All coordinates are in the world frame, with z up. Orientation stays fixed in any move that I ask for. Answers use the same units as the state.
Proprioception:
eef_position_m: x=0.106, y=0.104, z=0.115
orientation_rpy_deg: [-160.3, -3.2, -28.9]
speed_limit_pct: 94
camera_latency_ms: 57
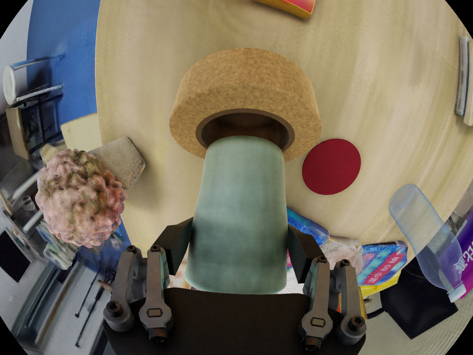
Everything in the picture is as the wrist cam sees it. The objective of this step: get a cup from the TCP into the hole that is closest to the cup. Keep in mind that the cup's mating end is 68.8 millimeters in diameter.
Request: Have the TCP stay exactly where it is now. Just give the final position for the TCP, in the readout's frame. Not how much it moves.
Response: x=0.106, y=0.104, z=0.115
